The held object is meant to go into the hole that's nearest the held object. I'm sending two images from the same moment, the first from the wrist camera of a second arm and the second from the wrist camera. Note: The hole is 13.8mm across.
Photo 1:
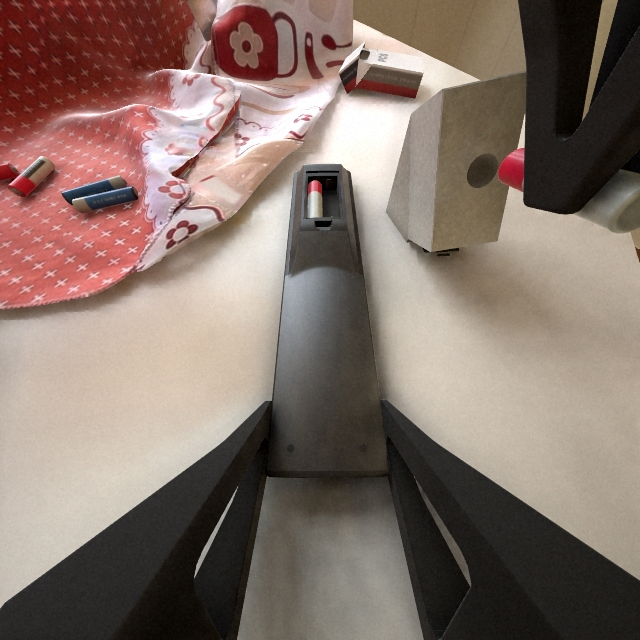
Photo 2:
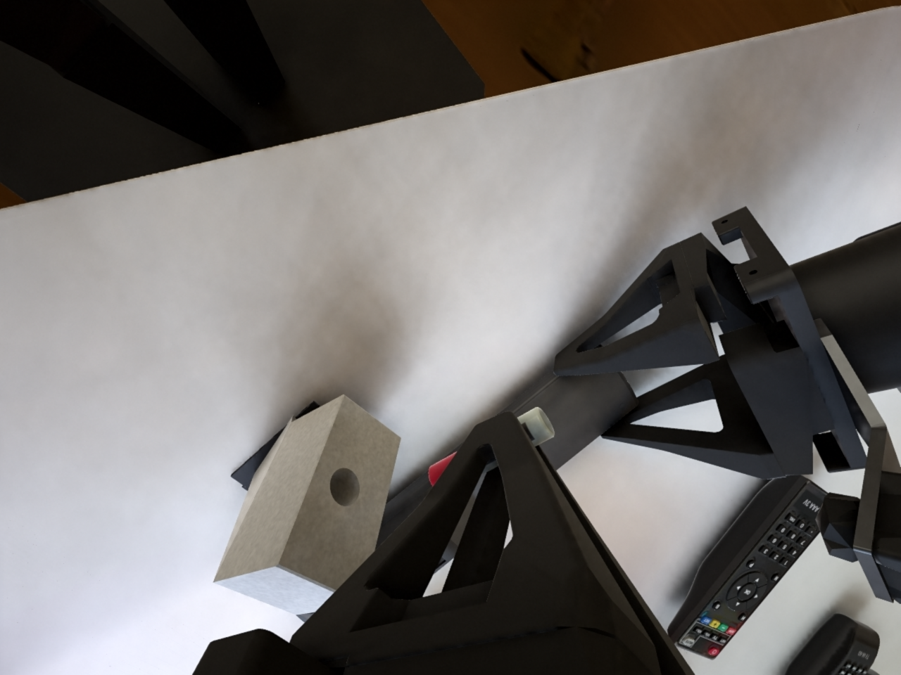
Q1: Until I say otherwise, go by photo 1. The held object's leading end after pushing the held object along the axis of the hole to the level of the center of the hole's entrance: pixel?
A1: [458, 171]
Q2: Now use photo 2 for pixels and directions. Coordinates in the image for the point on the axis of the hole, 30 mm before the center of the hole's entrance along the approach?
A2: [403, 465]
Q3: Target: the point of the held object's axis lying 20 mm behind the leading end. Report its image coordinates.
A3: [482, 455]
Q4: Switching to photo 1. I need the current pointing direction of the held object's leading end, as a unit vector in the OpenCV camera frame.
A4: [0.00, -0.69, 0.73]
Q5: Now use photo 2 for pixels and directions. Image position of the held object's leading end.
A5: [434, 481]
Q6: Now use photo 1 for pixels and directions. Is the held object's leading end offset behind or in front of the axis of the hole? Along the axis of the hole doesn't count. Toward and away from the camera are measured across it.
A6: In front
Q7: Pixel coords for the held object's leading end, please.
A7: [512, 165]
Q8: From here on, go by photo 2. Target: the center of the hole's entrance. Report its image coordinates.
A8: [345, 486]
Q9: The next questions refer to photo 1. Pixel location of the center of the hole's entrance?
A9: [482, 171]
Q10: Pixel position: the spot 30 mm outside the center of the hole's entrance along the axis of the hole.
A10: [533, 166]
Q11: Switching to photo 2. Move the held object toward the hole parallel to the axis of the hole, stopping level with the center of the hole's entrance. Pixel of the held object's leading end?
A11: [365, 504]
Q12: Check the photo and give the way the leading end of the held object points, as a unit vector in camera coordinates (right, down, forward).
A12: [-0.80, 0.53, 0.28]
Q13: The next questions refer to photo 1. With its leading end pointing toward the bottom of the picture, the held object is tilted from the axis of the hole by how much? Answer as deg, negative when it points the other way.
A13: -13
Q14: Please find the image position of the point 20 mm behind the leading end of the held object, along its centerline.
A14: [555, 180]
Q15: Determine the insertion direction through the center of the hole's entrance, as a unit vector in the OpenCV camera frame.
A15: [0.00, -0.50, 0.86]
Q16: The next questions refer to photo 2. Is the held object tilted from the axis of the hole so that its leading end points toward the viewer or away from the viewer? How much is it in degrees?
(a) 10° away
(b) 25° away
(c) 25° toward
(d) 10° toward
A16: d
